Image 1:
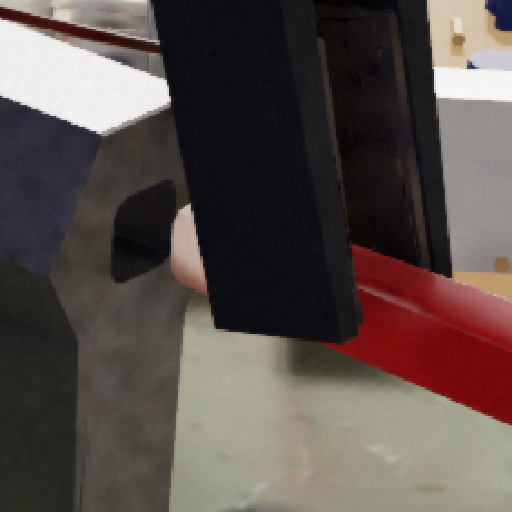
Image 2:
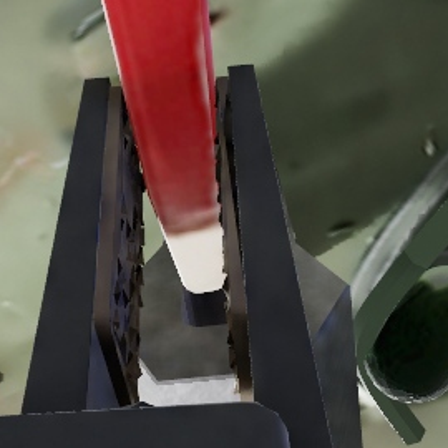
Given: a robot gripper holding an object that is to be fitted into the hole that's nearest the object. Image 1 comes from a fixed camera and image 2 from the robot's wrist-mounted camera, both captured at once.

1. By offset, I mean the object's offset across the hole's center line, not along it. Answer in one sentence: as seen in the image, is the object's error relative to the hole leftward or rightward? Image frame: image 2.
Its error is leftward.
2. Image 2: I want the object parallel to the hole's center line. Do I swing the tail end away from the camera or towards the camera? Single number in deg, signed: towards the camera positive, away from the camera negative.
-0.7
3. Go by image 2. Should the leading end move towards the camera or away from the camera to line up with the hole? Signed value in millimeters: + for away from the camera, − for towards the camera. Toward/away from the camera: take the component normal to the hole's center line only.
0.3
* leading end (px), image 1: (182,236)
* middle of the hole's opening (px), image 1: (143,231)
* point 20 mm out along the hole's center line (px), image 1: (243,271)
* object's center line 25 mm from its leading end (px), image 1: (309,284)
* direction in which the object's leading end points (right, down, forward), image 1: [-0.79, -0.30, 0.54]
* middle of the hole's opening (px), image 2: (223,297)
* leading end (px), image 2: (206,274)
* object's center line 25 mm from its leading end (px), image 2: (185,160)
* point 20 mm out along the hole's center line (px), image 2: (208,209)
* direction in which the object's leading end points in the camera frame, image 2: [0.17, 0.85, 0.50]
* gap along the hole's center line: 6.0 mm
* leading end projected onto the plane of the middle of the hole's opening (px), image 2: (211,300)
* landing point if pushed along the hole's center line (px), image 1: (152,224)
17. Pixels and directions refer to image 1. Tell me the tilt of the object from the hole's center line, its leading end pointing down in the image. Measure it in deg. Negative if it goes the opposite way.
0.8
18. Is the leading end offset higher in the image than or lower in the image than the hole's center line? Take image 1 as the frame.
higher
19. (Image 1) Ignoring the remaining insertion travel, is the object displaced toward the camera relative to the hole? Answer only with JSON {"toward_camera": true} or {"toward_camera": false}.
{"toward_camera": false}
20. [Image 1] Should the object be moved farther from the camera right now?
No
